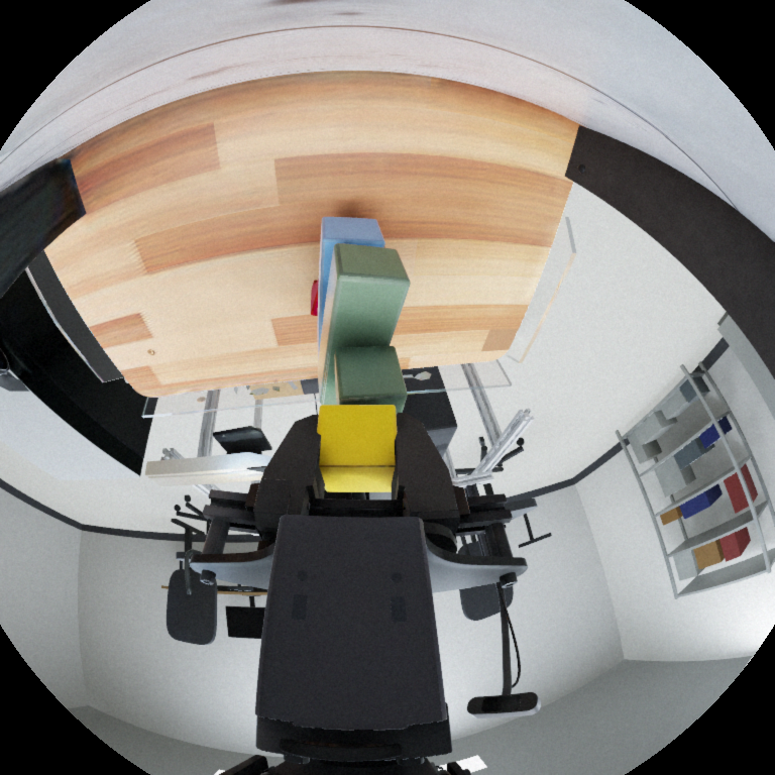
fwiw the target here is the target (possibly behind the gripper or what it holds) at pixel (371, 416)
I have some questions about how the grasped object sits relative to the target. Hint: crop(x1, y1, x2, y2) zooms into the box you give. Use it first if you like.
crop(220, 360, 400, 540)
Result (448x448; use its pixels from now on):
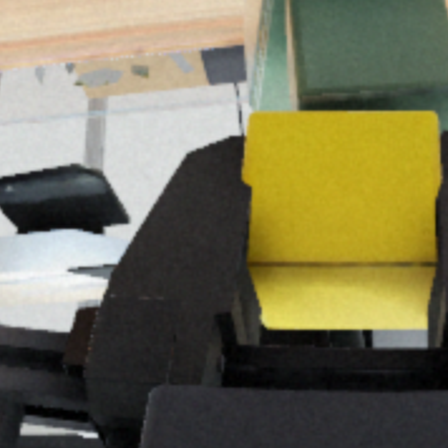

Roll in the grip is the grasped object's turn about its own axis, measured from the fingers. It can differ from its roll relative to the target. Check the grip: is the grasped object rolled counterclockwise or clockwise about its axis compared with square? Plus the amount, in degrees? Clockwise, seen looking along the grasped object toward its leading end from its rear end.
counterclockwise, 2 degrees

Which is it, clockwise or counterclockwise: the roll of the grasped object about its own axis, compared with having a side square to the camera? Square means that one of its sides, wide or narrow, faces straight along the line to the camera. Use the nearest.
counterclockwise

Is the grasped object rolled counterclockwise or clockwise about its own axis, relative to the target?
counterclockwise

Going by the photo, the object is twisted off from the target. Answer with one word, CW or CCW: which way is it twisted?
CCW

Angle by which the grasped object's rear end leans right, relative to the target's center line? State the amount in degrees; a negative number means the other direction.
-8

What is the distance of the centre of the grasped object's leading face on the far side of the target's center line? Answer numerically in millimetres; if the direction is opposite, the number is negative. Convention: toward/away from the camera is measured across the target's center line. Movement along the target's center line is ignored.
-4

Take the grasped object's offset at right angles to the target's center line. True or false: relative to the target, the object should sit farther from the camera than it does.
True
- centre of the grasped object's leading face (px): (346, 156)
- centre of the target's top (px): (378, 140)
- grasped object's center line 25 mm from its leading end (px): (344, 294)
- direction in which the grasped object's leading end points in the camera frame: [-0.03, -0.79, 0.61]
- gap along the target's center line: 4 mm
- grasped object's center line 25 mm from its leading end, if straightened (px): (366, 294)
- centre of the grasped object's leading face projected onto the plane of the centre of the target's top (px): (343, 134)
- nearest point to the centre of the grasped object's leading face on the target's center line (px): (382, 162)
